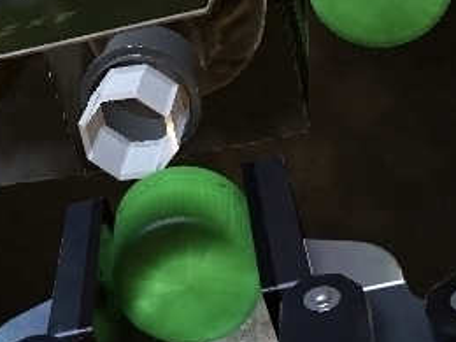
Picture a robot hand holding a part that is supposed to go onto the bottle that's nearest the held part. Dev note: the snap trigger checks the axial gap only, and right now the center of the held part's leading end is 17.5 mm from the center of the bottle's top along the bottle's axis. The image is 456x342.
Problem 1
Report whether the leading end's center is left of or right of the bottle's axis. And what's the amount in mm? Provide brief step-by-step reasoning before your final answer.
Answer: Leading end at (185,228), bottle at (127,136)
Gap along the axis ≈ 17.5 mm
Pushed straight on, it lands at (195,178)
Its miss has a component of 77.0 px right
Scale that way ≈ 5.03 px/mm
Offset = 77.0 / 5.03 = 15.3 mm
Answer: 15.3 mm right
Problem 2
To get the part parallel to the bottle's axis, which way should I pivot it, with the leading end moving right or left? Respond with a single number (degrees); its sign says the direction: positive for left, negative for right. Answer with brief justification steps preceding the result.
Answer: Leading end at (185,228)
10 mm back along its center line: (186,260)
If it were straight, that would be at (178,261)
The difference has a component of 7.7 px right
At about 5.89 px/mm, that's 7.7 / 5.89 = 1.3 mm
Its back end leans asin(1.3 / 10) = 7° that way, so its leading end points left
Answer: -7
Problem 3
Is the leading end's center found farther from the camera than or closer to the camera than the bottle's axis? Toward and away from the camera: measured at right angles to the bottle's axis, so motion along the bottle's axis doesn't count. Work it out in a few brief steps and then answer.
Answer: Leading end at (185,228), bottle at (127,136)
Gap along the axis ≈ 17.5 mm
Pushed straight on, it lands at (195,178)
Its miss has a component of 19.4 px farther from the camera
Scale that way ≈ 4.34 px/mm
Offset = 19.4 / 4.34 = 4.5 mm
Answer: farther
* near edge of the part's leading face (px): (203,167)
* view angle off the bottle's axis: 30°
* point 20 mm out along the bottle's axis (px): (108,189)
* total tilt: 8°
